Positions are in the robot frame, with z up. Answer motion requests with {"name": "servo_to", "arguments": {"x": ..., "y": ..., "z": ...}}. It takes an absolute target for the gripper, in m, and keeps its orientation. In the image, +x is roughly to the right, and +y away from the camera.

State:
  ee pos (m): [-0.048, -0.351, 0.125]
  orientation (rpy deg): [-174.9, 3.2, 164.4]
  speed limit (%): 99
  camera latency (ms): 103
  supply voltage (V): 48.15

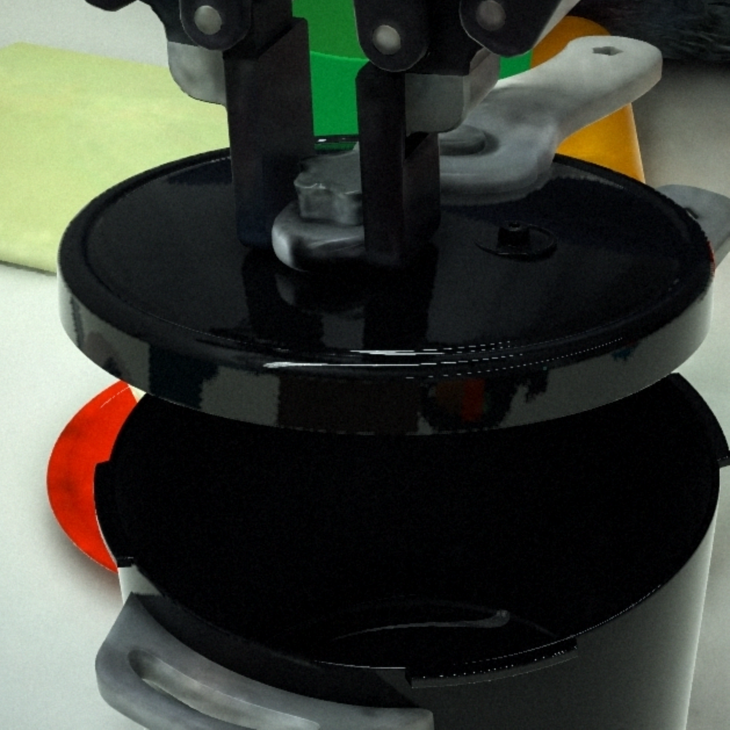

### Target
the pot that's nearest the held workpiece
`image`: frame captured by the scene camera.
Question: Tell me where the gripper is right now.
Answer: [-0.048, -0.351, 0.125]
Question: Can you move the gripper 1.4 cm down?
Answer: {"name": "servo_to", "arguments": {"x": -0.048, "y": -0.351, "z": 0.111}}
